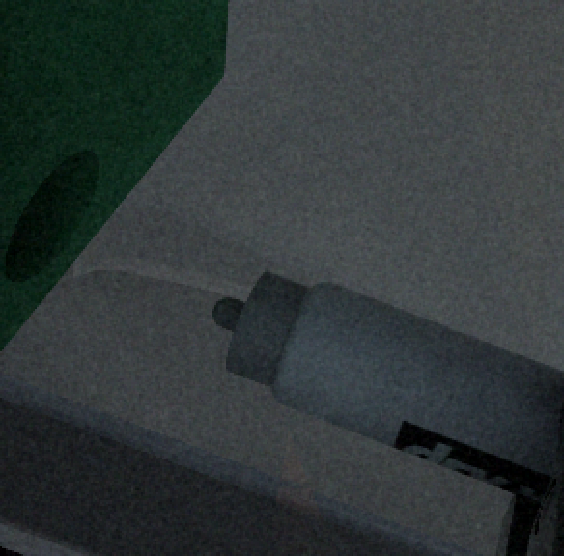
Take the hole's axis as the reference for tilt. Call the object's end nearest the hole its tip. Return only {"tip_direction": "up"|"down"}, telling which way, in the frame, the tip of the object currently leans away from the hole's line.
{"tip_direction": "down"}

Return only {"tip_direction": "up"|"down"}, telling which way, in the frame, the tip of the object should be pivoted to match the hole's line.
{"tip_direction": "up"}

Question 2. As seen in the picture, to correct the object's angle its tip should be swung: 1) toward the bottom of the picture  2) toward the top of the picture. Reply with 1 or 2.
2

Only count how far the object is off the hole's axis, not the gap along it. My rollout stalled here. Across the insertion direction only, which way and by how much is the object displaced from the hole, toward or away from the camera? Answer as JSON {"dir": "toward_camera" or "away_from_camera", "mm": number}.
{"dir": "toward_camera", "mm": 3}

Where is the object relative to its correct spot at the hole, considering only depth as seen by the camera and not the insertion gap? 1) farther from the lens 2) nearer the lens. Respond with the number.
2

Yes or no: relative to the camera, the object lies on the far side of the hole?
No
